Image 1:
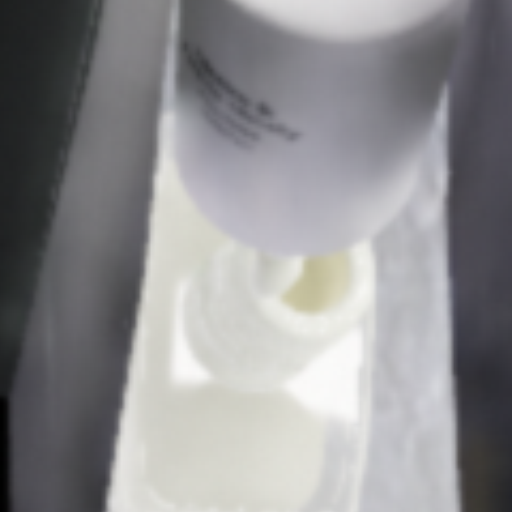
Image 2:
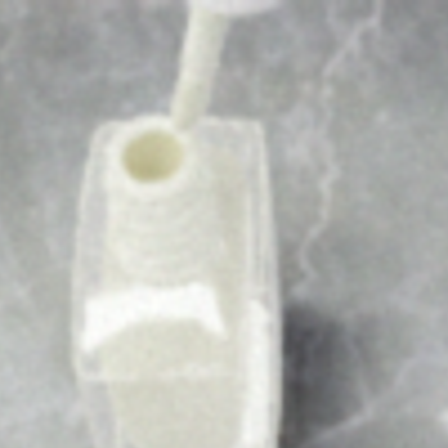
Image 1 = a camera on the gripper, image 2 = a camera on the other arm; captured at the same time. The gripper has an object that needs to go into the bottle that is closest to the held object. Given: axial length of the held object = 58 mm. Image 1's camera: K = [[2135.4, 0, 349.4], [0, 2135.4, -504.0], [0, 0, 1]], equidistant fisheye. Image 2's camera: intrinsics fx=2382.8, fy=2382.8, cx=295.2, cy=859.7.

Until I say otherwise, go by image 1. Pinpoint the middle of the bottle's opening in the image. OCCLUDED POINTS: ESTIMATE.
x=311, y=269
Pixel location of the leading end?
x=273, y=285
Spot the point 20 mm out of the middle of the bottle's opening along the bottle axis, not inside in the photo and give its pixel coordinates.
x=414, y=184
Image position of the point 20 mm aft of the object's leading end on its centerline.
x=290, y=185
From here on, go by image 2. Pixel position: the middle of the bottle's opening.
x=153, y=155
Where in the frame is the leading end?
x=184, y=126
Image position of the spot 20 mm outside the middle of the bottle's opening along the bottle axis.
x=122, y=23
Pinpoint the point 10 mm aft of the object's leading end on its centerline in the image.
x=198, y=64
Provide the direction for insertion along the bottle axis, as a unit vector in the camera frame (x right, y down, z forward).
[0.09, 0.37, 0.92]
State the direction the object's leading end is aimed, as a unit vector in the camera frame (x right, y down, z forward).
[-0.19, 0.34, 0.92]
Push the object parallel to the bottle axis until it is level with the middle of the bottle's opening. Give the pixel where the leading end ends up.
x=186, y=136
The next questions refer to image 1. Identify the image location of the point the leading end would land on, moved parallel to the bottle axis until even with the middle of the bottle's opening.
x=266, y=291
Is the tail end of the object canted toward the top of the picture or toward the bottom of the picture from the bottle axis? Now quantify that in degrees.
1.7° up
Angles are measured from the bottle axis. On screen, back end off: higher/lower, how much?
Higher, 1.7°
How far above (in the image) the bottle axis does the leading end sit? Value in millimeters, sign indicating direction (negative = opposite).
-2.2
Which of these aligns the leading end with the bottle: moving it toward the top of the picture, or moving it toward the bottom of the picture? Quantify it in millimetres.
2.2 mm up
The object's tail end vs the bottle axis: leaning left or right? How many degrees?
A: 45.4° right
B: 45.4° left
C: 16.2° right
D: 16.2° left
D
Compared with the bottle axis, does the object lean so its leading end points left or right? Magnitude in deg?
16.2° right
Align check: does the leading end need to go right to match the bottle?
Yes
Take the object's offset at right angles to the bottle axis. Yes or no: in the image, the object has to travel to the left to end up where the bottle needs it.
No
